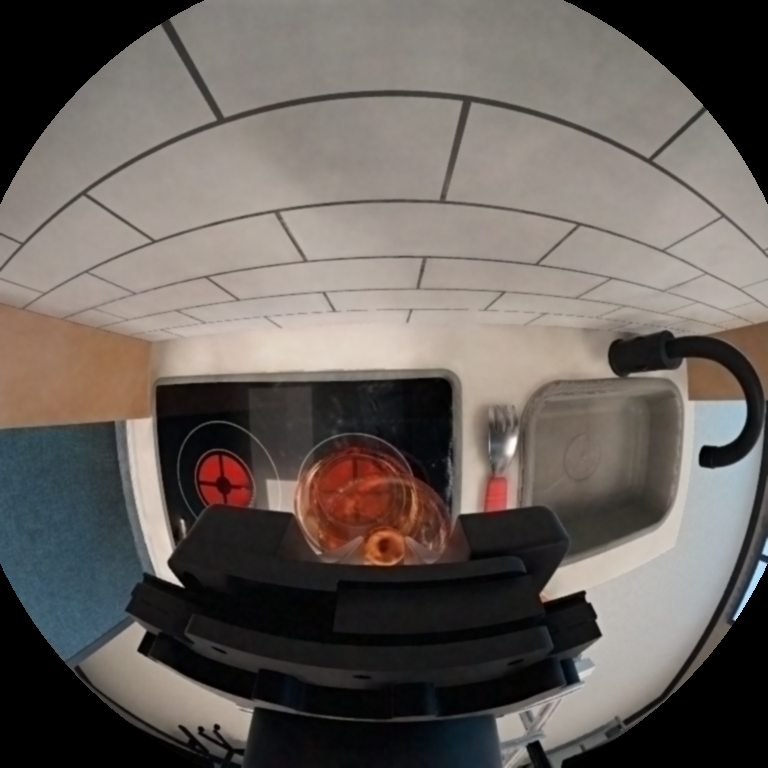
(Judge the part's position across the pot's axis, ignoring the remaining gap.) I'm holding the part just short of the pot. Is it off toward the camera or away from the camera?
It's off away from the camera.
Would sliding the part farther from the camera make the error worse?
Yes
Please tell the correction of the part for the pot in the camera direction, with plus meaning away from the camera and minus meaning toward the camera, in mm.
-7.5 mm
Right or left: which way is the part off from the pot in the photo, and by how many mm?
Right, 19.5 mm
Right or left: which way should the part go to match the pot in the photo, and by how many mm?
Left, 19.5 mm
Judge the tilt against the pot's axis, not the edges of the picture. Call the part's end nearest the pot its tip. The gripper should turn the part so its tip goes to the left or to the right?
So the tip goes to the left.
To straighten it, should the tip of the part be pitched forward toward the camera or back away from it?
The tip should be pitched forward toward the camera.
